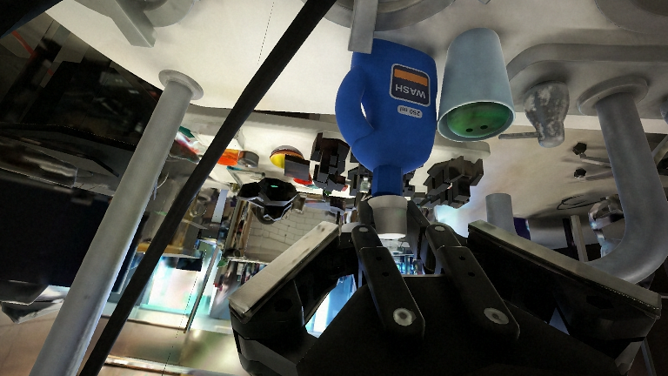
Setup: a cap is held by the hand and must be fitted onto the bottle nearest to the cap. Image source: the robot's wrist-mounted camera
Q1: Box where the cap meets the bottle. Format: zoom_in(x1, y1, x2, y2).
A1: zoom_in(340, 150, 440, 250)
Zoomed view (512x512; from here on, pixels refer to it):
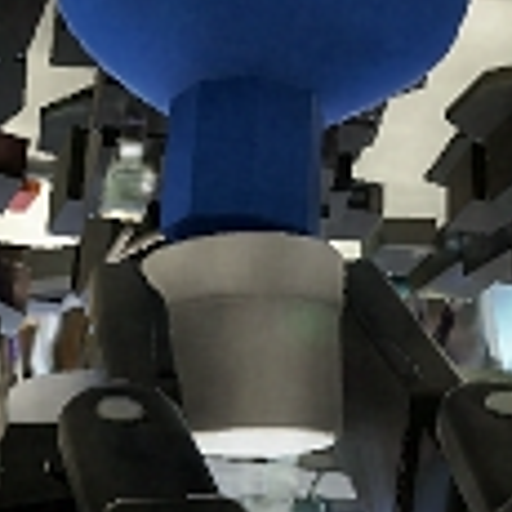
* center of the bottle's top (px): (238, 239)
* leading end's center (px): (239, 263)
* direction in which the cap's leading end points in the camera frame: [0.01, -0.94, 0.35]
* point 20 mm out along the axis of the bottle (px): (229, 392)
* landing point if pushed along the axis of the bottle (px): (241, 238)
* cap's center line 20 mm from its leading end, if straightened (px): (230, 418)
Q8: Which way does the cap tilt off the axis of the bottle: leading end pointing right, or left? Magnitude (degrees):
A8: left, 7°
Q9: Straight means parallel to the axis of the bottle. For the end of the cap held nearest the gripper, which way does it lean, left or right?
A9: right
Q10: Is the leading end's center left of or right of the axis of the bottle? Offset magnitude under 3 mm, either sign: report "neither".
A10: neither
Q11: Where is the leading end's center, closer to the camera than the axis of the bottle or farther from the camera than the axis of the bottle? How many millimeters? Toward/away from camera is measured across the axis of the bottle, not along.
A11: closer, 1 mm
